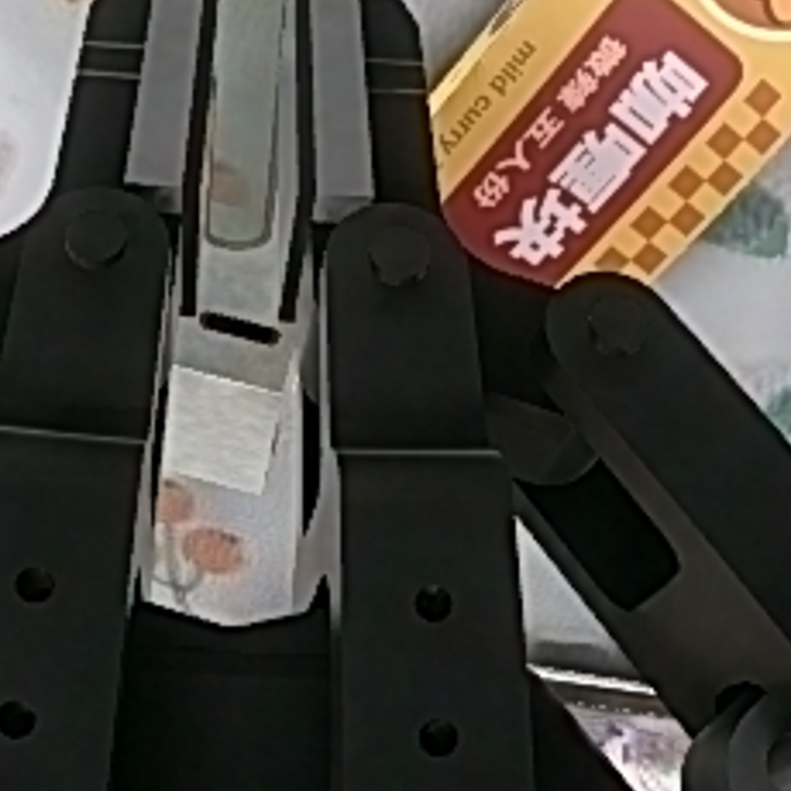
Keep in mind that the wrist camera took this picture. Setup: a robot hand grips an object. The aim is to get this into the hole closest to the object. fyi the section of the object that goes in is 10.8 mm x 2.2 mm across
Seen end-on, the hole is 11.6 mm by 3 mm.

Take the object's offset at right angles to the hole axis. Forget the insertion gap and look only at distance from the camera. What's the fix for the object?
Move it toward the camera.
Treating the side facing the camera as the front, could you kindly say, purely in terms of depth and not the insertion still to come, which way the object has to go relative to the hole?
Toward the front
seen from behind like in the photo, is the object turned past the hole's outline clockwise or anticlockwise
anticlockwise
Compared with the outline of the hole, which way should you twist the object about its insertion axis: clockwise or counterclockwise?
Twist it clockwise.
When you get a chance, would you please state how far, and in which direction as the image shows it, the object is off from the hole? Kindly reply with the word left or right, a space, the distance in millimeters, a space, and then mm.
left 2 mm
